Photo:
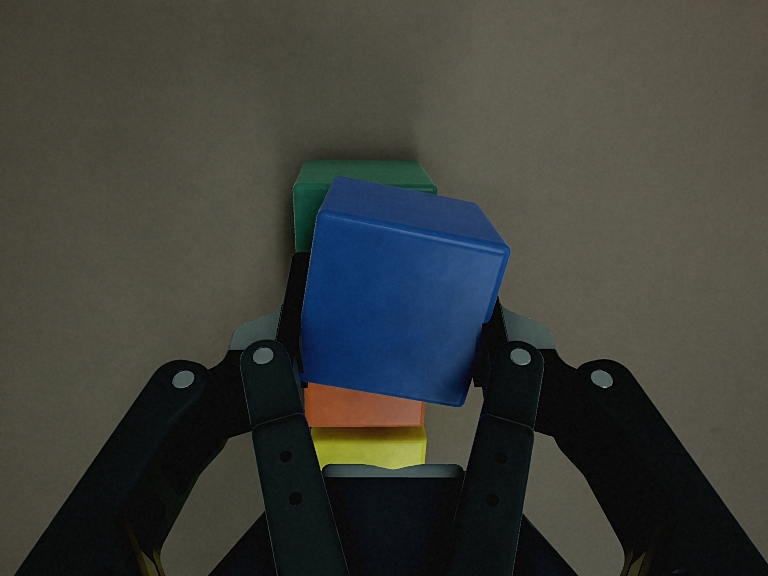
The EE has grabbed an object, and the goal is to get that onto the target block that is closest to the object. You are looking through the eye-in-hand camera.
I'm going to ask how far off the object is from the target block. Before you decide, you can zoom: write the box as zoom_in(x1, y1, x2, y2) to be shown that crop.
zoom_in(190, 20, 590, 420)
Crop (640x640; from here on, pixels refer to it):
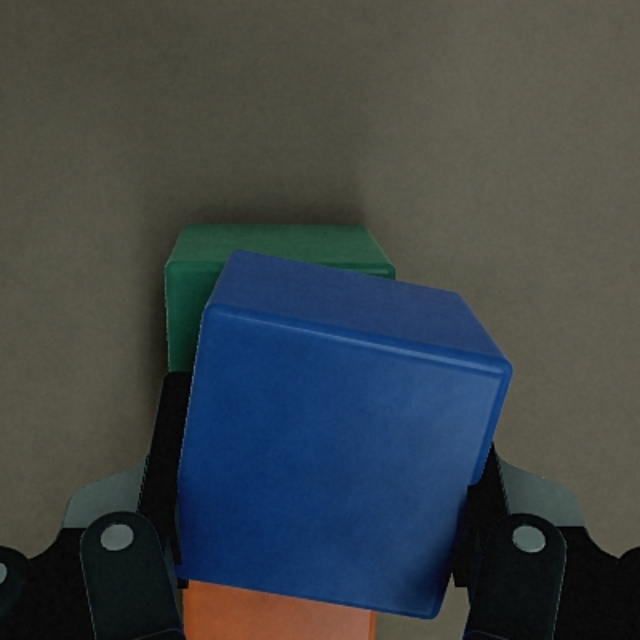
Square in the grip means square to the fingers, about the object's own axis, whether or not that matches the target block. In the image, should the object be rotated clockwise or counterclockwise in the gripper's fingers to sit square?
counterclockwise
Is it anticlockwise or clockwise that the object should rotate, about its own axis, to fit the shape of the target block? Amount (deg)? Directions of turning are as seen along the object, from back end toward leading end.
10° anticlockwise
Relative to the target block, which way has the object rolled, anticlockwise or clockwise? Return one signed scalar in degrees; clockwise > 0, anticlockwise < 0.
10
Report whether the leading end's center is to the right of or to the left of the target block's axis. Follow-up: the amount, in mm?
9.5 mm right
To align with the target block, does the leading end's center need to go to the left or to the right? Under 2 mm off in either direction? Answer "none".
left
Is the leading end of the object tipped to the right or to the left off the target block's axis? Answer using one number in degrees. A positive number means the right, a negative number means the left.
3
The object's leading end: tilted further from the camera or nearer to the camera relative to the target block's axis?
further
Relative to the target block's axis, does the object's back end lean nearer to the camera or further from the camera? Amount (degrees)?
2° nearer
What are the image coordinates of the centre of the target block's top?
(280, 374)
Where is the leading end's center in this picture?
(324, 379)
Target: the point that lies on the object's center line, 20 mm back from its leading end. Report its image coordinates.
(326, 412)
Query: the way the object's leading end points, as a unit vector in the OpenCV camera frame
[0.00, -0.38, 0.92]
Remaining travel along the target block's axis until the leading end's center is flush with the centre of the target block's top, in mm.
4.0 mm
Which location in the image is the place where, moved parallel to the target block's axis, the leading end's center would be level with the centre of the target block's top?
(323, 373)
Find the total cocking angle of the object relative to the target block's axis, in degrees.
4
